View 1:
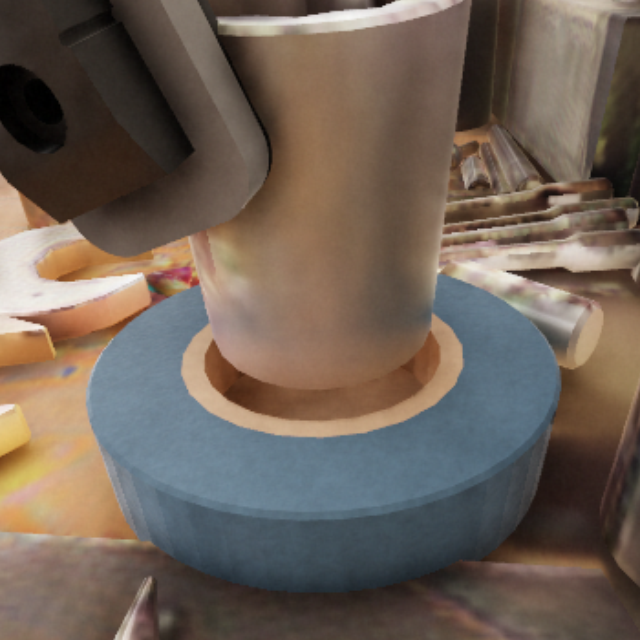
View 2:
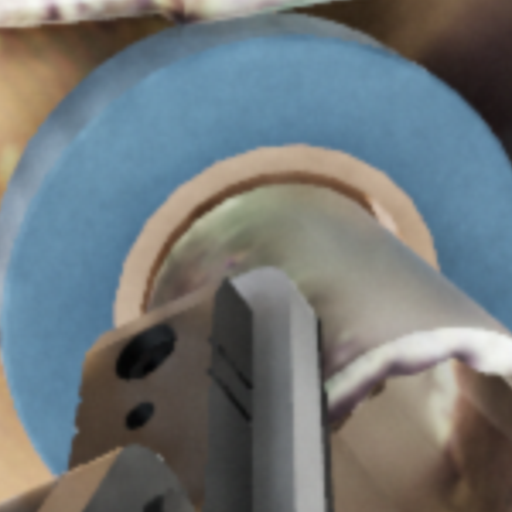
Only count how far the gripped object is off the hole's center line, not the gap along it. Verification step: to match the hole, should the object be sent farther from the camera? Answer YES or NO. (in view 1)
NO
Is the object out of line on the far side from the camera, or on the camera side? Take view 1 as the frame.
On the far side from the camera, 3 mm.
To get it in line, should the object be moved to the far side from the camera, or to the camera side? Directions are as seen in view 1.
To the camera side, 3 mm.
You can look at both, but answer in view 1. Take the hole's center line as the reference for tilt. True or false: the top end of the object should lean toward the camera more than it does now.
False
